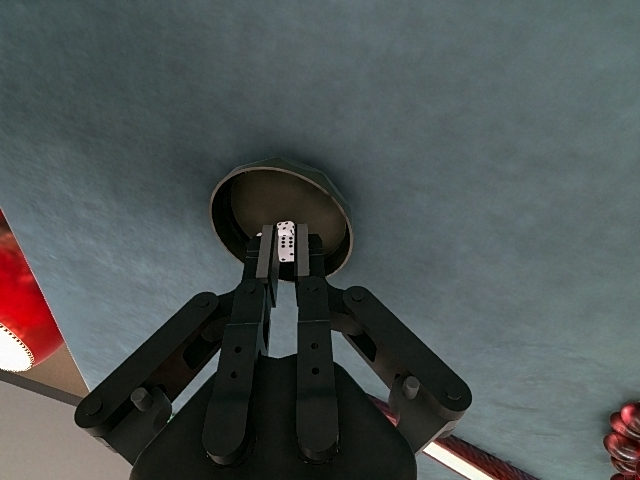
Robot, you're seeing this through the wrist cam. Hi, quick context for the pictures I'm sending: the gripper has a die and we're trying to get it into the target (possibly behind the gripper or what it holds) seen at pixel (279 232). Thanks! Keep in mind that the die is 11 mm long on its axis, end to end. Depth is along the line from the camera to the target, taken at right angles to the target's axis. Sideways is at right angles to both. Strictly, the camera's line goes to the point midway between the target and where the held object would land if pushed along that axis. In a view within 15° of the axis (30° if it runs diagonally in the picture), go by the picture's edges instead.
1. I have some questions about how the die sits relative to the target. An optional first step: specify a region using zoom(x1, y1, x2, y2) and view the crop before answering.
zoom(90, 70, 410, 390)
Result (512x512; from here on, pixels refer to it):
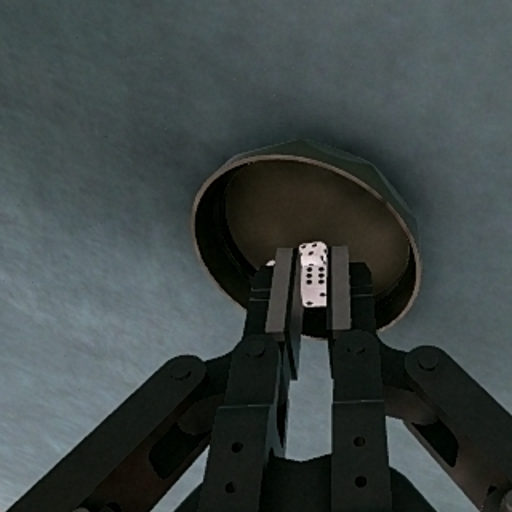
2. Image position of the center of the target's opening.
[302, 260]
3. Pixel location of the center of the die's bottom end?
[316, 272]
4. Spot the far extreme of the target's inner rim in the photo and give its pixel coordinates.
[273, 325]
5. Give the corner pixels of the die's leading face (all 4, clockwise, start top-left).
[299, 263], [331, 262], [333, 281], [302, 282]
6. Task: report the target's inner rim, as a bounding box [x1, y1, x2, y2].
[195, 159, 416, 339]
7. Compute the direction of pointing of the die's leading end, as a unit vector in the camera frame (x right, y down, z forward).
[-0.04, -0.79, 0.61]
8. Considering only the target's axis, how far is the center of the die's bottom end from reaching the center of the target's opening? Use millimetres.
5 mm
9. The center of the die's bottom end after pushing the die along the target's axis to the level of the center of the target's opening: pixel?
[320, 262]
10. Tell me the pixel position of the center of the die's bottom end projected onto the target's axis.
[298, 269]
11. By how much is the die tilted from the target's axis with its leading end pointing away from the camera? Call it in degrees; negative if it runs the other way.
-4
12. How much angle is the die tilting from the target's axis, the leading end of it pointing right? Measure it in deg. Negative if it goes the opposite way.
-18
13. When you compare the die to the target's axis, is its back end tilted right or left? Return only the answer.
Right
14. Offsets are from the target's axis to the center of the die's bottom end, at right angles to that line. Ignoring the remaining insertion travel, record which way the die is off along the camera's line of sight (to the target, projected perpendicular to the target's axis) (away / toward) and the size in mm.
Toward, 3 mm
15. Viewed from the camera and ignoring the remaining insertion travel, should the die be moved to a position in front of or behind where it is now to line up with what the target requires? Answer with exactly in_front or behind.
behind
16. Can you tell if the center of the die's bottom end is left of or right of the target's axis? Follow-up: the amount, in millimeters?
6 mm right
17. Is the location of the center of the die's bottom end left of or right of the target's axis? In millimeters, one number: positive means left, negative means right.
-6
